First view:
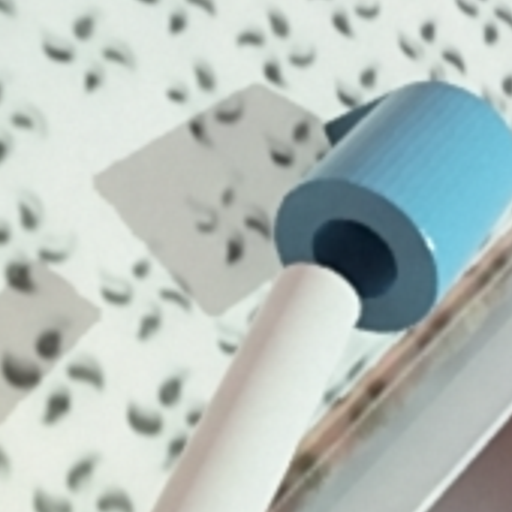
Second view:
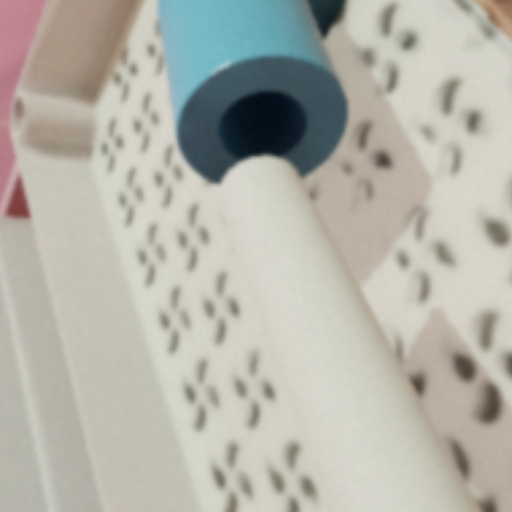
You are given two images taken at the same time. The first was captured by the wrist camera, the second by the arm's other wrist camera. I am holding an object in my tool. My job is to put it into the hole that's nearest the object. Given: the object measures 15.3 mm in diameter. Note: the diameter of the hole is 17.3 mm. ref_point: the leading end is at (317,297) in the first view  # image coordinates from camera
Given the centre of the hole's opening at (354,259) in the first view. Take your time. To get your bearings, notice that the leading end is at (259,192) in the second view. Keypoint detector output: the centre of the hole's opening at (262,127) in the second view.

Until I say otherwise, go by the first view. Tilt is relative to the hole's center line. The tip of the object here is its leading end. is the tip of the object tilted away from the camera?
no
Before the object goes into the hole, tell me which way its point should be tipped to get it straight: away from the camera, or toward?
Away
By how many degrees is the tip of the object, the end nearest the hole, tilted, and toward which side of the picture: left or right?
10° to the left
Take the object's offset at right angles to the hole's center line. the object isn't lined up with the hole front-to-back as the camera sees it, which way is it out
forward, toward the camera
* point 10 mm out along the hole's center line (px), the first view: (330,286)
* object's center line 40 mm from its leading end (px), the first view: (229,470)
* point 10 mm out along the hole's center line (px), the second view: (272,161)
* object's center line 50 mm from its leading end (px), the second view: (353,402)
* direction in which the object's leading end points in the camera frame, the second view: [-0.15, -0.49, 0.86]
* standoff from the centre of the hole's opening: 17.9 mm
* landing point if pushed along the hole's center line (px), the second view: (244,130)
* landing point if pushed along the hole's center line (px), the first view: (361,246)
